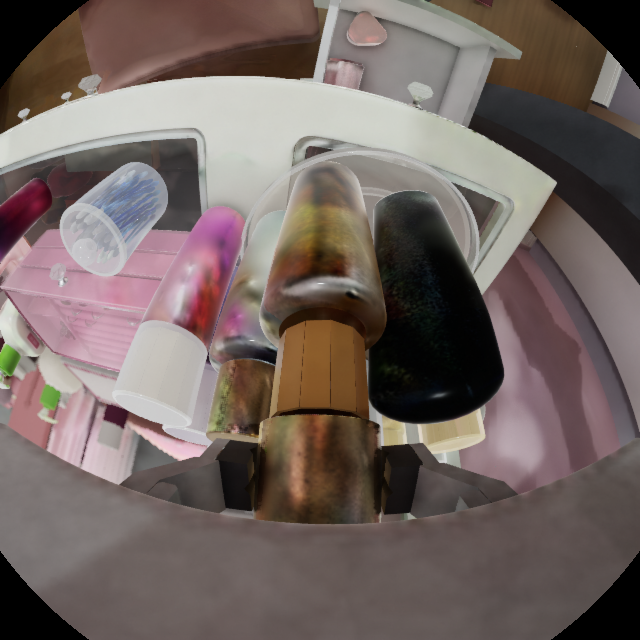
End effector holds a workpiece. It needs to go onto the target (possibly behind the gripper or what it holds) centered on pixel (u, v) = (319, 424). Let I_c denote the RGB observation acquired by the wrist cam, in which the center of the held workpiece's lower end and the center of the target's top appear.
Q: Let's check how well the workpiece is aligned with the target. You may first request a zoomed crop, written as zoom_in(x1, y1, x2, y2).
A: zoom_in(230, 340, 430, 540)
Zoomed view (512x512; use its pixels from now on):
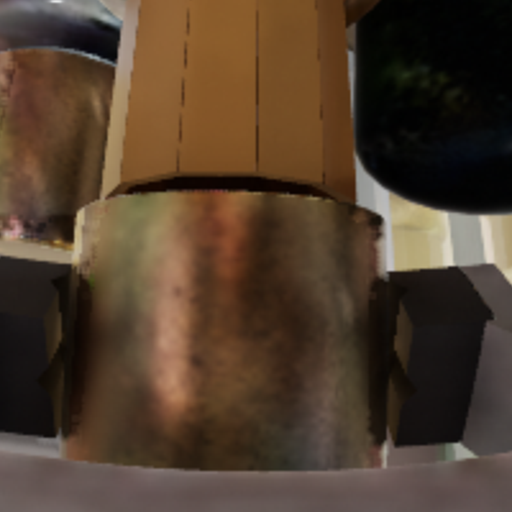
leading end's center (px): x=231, y=228
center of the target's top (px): x=229, y=216
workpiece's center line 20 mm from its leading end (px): x=226, y=379
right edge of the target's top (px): x=357, y=215
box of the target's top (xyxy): [101, 171, 356, 247]
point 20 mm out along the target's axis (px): x=226, y=363
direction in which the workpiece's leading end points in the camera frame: [0.03, -0.82, 0.57]
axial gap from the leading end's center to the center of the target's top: 2.1 mm
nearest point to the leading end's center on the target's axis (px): x=229, y=231
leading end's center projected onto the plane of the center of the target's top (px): x=231, y=212
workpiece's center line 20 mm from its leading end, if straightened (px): x=228, y=378

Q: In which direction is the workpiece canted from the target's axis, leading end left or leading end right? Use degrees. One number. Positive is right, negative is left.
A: 0

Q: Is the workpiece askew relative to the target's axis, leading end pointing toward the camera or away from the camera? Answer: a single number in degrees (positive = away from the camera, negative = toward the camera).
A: -5

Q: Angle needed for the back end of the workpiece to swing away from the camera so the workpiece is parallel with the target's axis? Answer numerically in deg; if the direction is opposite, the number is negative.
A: -5
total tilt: 5°
